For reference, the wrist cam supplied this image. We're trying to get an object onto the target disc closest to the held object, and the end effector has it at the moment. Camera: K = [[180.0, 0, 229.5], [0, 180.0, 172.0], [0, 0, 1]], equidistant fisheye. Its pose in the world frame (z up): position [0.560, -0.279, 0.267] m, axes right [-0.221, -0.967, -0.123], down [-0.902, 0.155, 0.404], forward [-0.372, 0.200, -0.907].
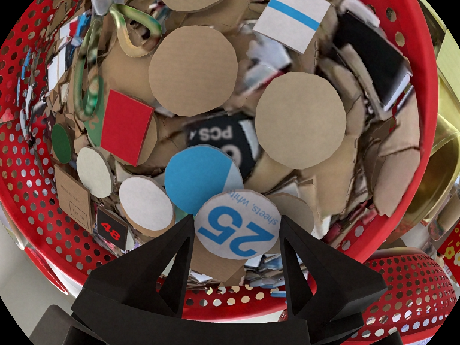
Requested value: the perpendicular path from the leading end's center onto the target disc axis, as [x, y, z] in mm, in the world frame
[-10.1, -26.0, 0.0]
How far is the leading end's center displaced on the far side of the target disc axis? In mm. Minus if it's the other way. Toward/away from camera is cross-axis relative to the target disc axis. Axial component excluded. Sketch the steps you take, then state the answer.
Leading end at (237, 227), target disc at (276, 229)
Gap along the axis ≈ 4.1 mm
Pushed straight on, it lands at (238, 223)
Its miss has a component of 6.9 px closer to the camera
Scale that way ≈ 1.06 px/mm
Offset = 6.9 / 1.06 = 6.5 mm
Answer: -6.5
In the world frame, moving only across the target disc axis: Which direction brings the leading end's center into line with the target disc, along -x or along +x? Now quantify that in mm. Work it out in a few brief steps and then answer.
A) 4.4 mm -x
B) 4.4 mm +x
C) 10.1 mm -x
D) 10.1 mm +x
Move right ≈ 27.1 mm, along [-0.13, -0.99, 0.00]
Move farther from the camera ≈ 6.6 mm, along [-0.99, 0.13, 0.00]
x: 27.1 × -0.13 + 6.6 × -0.99 = -10.1 mm
Answer: C
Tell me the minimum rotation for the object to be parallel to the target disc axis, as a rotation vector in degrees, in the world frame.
[-6, -4, 0]
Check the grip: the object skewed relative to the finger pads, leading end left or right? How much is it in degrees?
Unclear from this view: somewhere between 27 degrees left and 17 degrees right. I'd look again from closer, or from another side.
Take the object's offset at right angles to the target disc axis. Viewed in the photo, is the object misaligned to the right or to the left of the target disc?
Left
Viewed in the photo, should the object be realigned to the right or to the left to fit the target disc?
Right
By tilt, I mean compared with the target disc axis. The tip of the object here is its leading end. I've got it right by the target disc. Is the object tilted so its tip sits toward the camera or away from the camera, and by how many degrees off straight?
Tip away from the camera, 5°
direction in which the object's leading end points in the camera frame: [0.03, -0.32, 0.95]
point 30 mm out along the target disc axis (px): (280, 262)
